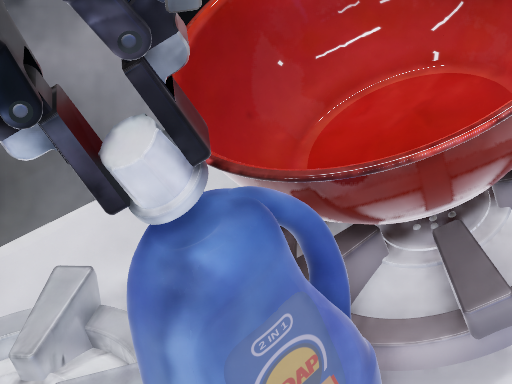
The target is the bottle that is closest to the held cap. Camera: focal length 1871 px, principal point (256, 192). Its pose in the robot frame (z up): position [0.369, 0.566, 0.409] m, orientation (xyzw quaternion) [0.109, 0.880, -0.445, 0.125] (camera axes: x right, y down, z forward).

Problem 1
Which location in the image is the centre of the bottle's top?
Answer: (187, 221)
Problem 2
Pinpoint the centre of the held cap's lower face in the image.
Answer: (170, 188)
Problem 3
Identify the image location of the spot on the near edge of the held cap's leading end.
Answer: (184, 215)
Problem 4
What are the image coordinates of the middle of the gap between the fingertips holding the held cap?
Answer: (160, 173)
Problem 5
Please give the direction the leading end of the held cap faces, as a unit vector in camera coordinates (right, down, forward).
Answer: [0.49, 0.57, 0.66]
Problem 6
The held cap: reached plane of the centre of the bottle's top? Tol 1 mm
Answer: No
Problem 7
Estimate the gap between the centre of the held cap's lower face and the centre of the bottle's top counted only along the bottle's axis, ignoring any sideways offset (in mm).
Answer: 11
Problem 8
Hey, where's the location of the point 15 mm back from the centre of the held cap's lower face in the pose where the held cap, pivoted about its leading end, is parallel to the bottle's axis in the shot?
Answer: (153, 148)
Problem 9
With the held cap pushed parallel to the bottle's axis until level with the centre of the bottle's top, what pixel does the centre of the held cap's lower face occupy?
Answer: (184, 217)
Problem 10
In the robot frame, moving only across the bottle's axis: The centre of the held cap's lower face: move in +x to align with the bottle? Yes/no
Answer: No
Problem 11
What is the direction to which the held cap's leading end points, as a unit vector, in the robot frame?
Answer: [-0.21, -0.17, -0.96]
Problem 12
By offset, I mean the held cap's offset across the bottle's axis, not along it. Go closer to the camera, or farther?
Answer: Closer.
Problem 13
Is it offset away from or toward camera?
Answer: Away
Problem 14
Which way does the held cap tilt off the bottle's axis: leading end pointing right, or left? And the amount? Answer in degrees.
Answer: 14 degrees right
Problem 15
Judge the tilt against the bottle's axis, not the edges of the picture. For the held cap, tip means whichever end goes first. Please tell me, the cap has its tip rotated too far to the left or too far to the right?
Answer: Too far to the right.
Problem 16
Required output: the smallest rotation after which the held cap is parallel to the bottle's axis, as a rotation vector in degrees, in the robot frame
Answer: [10, -12, 0]
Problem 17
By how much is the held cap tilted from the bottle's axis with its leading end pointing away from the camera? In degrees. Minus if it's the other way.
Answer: +7
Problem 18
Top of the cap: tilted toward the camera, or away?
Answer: Toward
